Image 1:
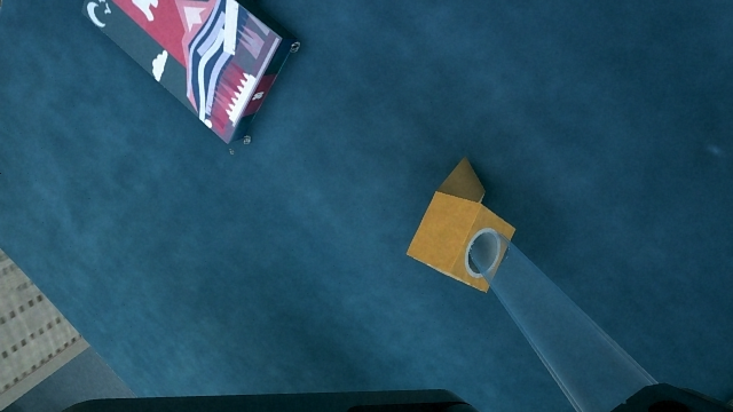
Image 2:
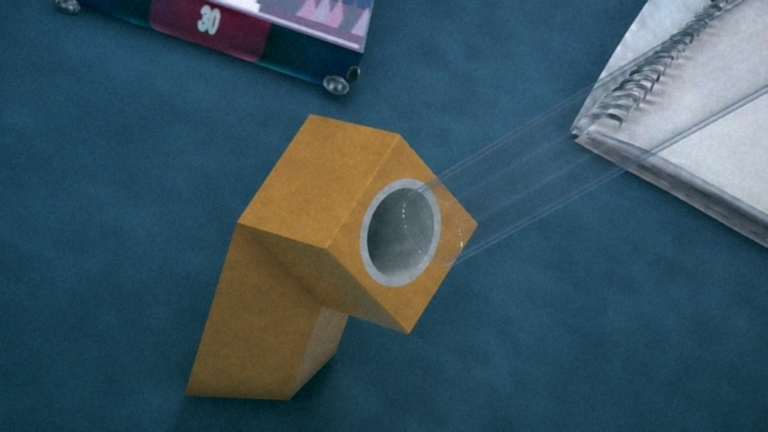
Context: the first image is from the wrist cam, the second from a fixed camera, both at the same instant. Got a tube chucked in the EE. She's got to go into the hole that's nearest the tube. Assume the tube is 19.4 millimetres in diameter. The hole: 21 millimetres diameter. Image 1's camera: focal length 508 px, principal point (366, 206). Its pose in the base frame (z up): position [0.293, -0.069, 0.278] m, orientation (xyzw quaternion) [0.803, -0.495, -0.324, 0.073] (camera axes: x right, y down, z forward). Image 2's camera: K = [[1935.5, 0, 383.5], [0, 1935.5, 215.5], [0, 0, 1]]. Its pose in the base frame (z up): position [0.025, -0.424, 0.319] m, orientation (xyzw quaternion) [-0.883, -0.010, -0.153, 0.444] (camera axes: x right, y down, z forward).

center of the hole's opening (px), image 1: (483, 253)
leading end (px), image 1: (489, 250)
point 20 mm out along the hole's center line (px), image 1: (516, 265)
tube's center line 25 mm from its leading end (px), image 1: (504, 267)
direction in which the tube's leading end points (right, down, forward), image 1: [-0.02, -0.22, 0.98]
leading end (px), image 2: (431, 229)
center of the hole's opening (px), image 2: (401, 232)
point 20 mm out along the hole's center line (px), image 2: (462, 250)
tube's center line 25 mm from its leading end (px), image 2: (510, 184)
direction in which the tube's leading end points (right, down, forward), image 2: [-0.68, 0.40, 0.62]
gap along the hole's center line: 5.8 mm
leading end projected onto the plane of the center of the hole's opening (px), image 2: (414, 224)
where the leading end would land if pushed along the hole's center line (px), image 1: (480, 246)

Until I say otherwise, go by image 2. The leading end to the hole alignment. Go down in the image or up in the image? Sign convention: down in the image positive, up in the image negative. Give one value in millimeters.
2.7

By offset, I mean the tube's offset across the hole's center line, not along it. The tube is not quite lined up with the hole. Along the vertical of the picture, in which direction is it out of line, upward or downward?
Upward

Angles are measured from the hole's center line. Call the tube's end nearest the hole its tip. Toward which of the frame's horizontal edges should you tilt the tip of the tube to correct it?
Toward the top edge

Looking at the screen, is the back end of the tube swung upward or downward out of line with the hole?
upward

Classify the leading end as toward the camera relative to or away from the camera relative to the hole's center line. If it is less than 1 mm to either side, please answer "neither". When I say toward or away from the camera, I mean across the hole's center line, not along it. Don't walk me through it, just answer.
away

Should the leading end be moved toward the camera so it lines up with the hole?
yes
